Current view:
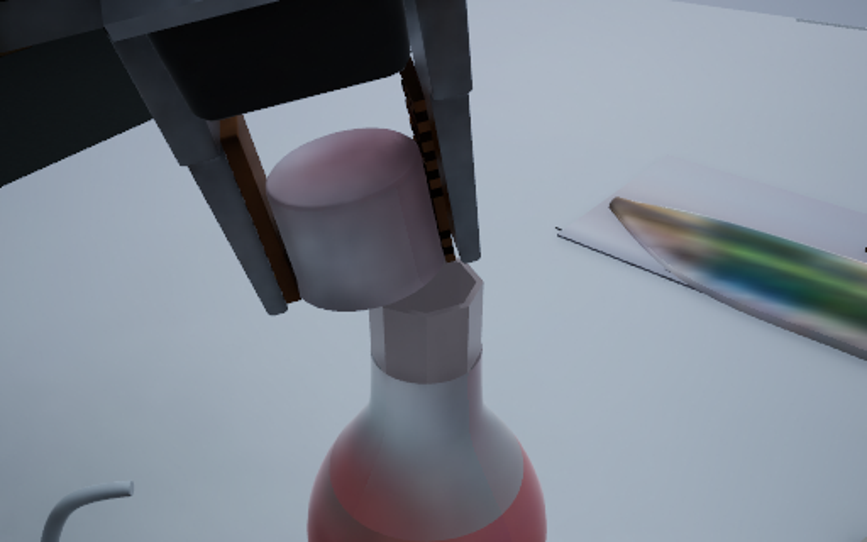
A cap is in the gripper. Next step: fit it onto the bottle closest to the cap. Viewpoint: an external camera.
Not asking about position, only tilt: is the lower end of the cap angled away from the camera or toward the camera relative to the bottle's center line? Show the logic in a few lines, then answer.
Lower end at [369, 260]
20 mm back along its center line: [344, 174]
If it were straight, that would be at [364, 171]
The difference has a component of 1.4 px toward the camera
At about 2.44 px/mm, that's 1.4 / 2.44 = 0.6 mm
Its tail end leans asin(0.6 / 20) = 2° that way, so its lower end points away from the camera
Answer: Away

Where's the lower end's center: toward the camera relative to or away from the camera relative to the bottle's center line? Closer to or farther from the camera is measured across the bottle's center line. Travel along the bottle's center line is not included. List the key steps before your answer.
Lower end at [369, 260], bottle at [425, 282]
Gap along the axis ≈ 8.4 mm
Pushed straight on, it lands at [371, 294]
Its miss has a component of 10.3 px toward the camera
Scale that way ≈ 2.75 px/mm
Offset = 10.3 / 2.75 = 3.7 mm
Answer: Toward

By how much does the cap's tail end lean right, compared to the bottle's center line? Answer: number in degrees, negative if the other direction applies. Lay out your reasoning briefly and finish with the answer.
Lower end at [369, 260]
20 mm back along its center line: [344, 174]
If it were straight, that would be at [364, 171]
The difference has a component of 19.8 px left
At about 5.39 px/mm, that's 19.8 / 5.39 = 3.7 mm
Its tail end leans asin(3.7 / 20) = 11° that way, so its lower end points right
Answer: -11

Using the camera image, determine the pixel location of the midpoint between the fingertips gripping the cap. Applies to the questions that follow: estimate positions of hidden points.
[369, 260]

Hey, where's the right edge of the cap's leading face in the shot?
[446, 246]

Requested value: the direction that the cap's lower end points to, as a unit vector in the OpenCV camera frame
[0.19, 0.79, 0.58]

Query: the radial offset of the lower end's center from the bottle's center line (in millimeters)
12.0
